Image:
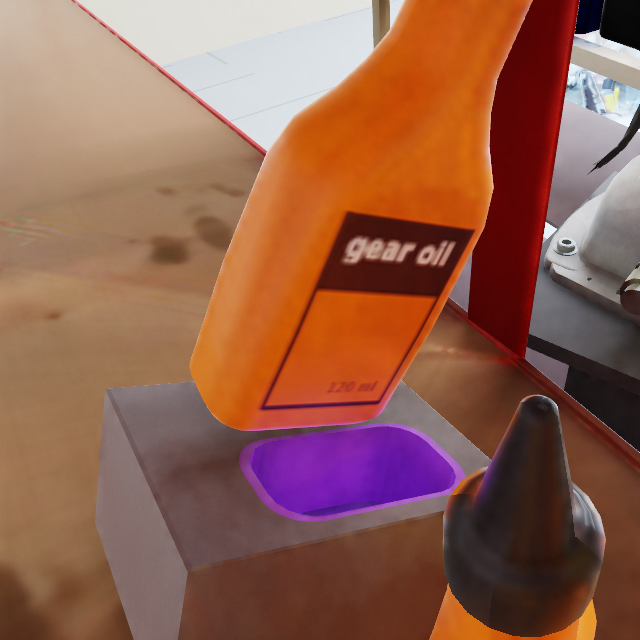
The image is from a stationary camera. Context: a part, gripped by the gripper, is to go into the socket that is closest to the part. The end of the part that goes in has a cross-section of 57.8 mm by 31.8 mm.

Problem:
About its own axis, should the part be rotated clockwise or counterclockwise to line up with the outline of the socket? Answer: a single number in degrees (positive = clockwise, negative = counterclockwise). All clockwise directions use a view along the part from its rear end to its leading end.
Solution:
2

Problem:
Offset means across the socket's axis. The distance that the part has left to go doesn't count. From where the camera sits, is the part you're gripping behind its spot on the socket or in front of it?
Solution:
Behind

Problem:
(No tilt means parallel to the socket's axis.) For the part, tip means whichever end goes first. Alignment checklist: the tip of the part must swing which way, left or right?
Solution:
right

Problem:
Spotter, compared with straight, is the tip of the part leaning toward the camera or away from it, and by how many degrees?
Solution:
Away from the camera, 7°

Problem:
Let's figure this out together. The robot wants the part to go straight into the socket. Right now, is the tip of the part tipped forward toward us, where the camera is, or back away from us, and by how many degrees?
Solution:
Back away from us, 7 degrees.
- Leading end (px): x=286, y=394
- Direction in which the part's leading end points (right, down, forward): [-0.36, 0.79, 0.50]
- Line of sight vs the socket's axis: 56°
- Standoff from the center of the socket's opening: 13.2 mm
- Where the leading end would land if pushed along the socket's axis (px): x=278, y=433
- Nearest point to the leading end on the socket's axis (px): x=365, y=426
